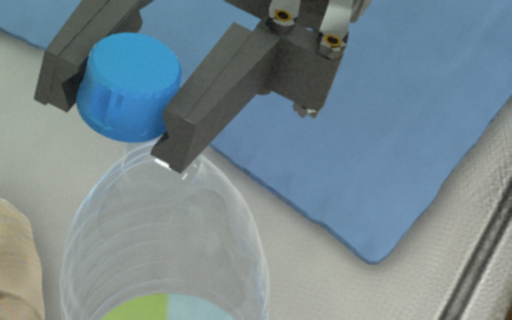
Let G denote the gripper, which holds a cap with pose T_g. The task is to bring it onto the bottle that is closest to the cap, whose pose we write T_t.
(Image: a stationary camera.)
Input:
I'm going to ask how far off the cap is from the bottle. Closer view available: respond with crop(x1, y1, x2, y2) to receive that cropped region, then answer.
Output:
crop(40, 0, 260, 220)
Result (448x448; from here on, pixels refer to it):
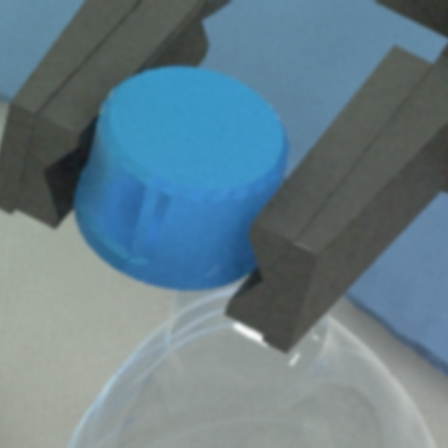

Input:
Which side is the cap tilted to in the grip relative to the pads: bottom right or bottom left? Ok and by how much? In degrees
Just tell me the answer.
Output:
0°

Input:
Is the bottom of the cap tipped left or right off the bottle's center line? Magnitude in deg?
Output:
Left, 12°

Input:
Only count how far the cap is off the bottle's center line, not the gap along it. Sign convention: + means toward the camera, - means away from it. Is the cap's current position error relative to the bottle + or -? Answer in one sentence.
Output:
The error is -.

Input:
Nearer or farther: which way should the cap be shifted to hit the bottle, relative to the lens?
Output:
Nearer

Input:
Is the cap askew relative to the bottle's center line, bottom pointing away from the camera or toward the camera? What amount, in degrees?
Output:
Toward, 15°

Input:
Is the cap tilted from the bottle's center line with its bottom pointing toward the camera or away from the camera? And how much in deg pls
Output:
Toward, 15°

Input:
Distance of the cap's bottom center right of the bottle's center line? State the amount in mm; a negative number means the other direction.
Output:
-11.8

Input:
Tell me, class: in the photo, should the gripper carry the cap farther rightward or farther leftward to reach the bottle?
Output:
It should carry it farther rightward.

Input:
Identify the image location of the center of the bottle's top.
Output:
(248, 317)

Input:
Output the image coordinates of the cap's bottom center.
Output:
(172, 218)

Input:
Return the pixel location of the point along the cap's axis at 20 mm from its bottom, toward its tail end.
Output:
(196, 130)

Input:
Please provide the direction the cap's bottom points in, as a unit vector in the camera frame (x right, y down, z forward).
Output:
[-0.23, 0.69, 0.69]

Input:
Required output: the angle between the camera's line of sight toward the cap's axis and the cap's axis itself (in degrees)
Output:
47°

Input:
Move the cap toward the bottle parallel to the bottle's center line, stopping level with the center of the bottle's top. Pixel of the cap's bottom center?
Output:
(174, 245)

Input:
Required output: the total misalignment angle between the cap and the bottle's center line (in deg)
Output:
19°
